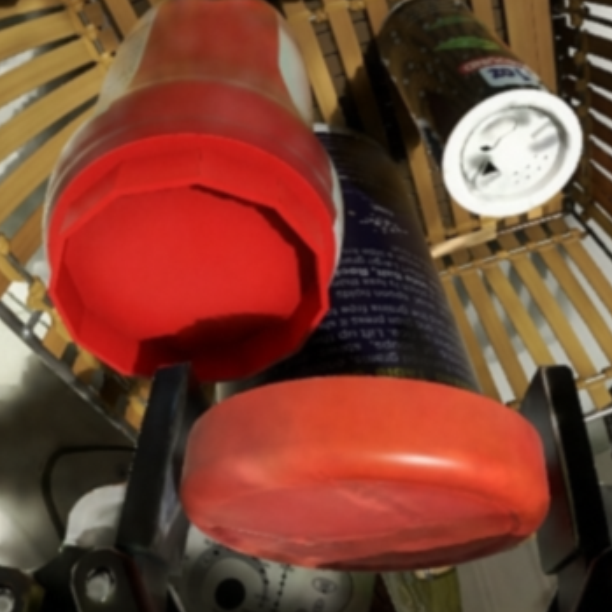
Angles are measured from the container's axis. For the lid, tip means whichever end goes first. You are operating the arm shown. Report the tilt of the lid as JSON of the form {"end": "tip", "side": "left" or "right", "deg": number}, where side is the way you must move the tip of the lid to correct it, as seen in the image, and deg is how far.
{"end": "tip", "side": "left", "deg": 11}

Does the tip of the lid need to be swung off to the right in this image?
No.

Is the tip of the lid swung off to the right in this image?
Yes.

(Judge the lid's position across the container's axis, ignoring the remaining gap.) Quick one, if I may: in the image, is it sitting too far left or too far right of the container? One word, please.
right

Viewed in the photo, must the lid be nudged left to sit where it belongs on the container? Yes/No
Yes

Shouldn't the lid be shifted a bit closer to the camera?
Yes

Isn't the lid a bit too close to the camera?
No

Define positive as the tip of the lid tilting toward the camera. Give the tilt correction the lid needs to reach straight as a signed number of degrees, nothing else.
-5
